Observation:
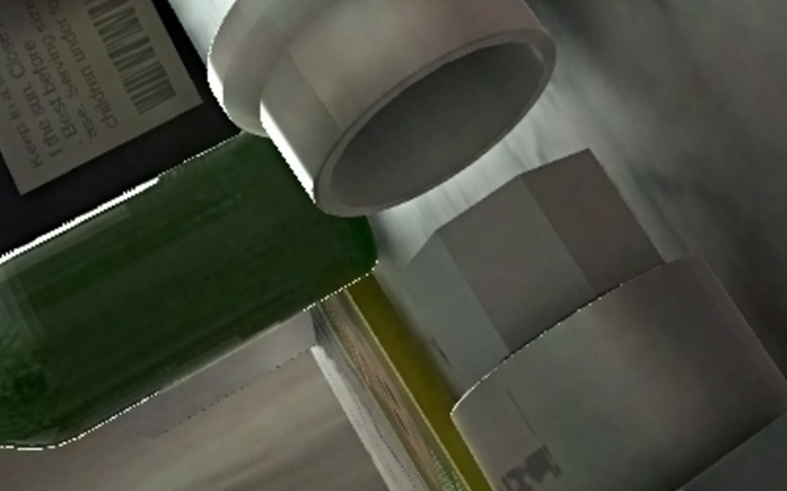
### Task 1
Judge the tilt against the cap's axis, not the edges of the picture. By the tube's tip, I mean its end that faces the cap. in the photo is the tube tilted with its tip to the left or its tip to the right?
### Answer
right
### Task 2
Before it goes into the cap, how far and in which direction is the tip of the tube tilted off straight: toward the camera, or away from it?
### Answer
3.5° toward the camera
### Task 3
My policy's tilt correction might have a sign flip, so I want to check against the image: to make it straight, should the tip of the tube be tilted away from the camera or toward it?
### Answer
The tip should be tilted away from the camera.
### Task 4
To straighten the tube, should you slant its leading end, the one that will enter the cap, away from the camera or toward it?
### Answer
away
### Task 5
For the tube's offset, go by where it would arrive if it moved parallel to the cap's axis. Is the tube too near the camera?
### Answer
No
